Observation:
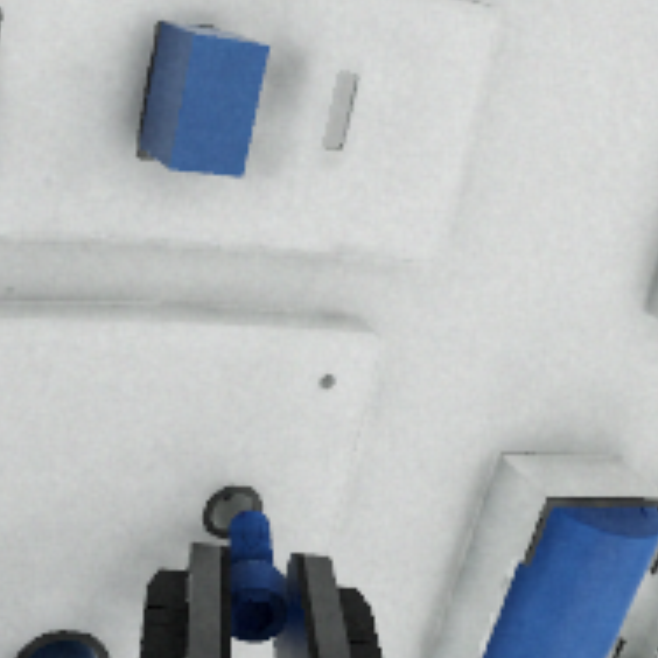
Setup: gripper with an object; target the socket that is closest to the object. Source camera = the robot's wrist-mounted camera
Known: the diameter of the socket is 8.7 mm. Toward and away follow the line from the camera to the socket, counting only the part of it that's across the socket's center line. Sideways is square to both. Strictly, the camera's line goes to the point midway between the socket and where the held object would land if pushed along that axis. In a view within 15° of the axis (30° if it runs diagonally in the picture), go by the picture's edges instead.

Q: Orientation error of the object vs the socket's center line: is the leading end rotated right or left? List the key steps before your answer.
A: Leading end at (249, 525)
20 mm back along its center line: (251, 586)
If it were straight, that would be at (287, 584)
The difference has a component of 31.3 px left
At about 5.51 px/mm, that's 31.3 / 5.51 = 5.7 mm
Its rear end leans asin(5.7 / 20) = 17° that way, so its leading end points right
Answer: Right
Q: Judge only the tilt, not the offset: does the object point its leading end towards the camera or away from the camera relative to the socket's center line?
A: Away
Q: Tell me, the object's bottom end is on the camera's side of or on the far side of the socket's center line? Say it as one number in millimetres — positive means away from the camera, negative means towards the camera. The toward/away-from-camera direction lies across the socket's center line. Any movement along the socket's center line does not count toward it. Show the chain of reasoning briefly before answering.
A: Leading end at (249, 525), socket at (233, 512)
Gap along the axis ≈ 4.3 mm
Pushed straight in, it lands at (242, 514)
Its miss has a component of 6.5 px away from the camera
Scale that way ≈ 3.95 px/mm
Offset = 6.5 / 3.95 = 1.6 mm
Answer: 1.6
